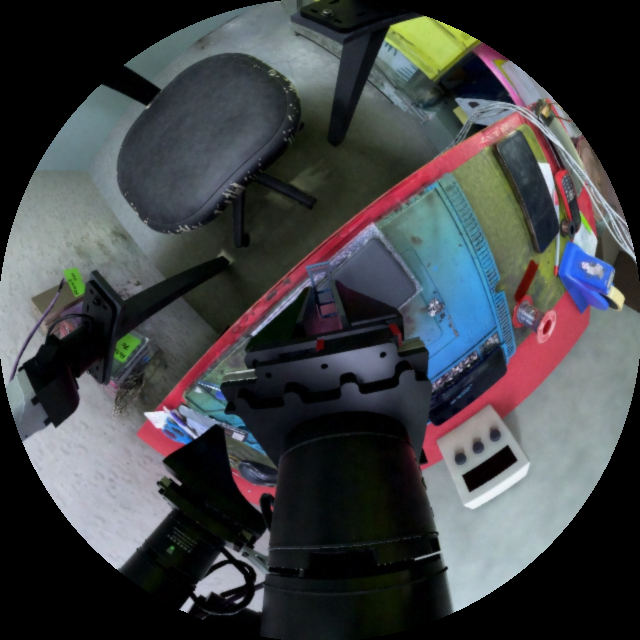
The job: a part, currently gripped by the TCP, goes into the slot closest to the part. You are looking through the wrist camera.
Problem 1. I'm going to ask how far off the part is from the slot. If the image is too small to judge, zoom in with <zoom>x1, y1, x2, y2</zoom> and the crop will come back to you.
<zoom>280, 240, 390, 350</zoom>
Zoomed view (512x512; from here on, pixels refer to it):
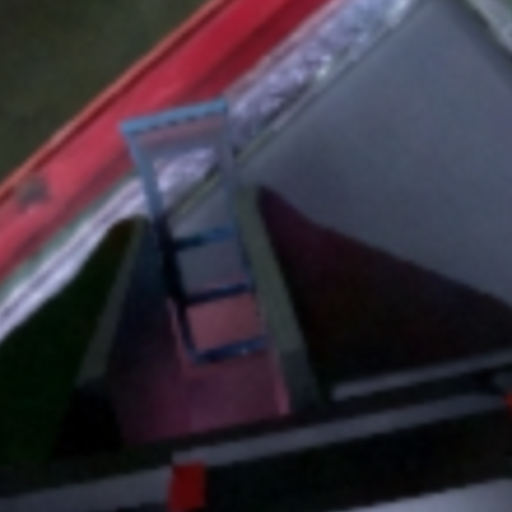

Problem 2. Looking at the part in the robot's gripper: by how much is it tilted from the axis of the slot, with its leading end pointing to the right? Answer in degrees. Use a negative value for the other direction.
-5

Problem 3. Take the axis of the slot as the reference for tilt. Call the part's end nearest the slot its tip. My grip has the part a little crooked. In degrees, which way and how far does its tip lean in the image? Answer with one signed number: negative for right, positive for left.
5°

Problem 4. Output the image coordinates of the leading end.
(231, 354)

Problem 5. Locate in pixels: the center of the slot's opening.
(241, 351)

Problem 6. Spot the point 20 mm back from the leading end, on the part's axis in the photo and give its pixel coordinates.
(205, 244)

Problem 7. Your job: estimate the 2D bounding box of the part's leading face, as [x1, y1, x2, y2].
[190, 344, 273, 365]

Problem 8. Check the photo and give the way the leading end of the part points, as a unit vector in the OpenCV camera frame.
[0.23, 0.87, 0.45]

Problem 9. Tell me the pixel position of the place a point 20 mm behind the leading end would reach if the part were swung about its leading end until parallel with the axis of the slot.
(193, 245)

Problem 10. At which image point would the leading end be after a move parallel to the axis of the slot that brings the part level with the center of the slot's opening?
(233, 358)

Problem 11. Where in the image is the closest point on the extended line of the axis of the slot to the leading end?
(240, 347)
